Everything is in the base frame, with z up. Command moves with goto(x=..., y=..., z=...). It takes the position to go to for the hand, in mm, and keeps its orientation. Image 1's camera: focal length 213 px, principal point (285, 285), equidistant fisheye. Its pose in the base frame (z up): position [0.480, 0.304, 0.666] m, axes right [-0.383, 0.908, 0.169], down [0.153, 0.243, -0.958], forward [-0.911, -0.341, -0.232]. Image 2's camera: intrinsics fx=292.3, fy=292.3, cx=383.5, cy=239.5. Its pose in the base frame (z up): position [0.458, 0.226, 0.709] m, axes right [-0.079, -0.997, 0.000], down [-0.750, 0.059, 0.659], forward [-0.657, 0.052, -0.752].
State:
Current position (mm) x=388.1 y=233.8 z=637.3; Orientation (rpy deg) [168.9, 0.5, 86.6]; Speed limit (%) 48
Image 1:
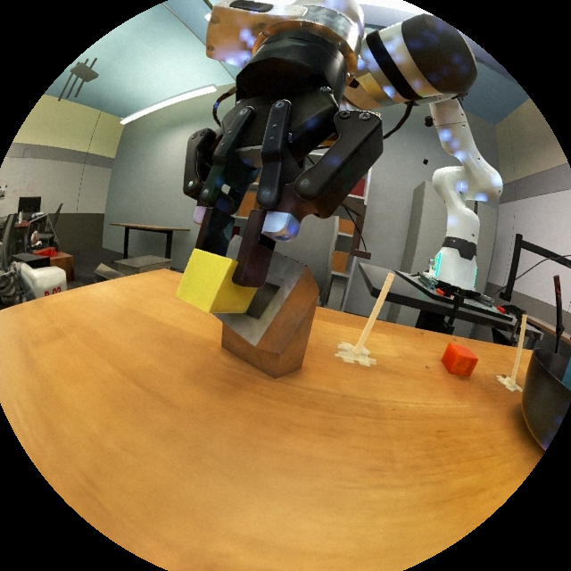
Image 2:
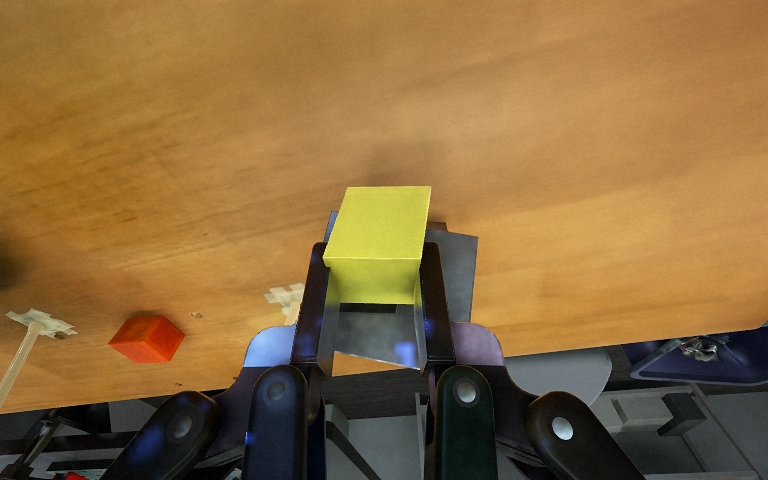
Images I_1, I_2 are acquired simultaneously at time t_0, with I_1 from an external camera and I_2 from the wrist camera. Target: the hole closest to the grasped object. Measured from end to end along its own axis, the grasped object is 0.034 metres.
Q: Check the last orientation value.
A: [168.9, 0.5, 86.6]
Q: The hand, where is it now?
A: x=388.1 y=233.8 z=637.3
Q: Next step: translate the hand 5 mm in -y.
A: goto(x=388.1, y=228.8, z=637.3)
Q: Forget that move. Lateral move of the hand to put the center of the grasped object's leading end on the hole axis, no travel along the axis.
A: goto(x=388.3, y=240.6, z=637.9)
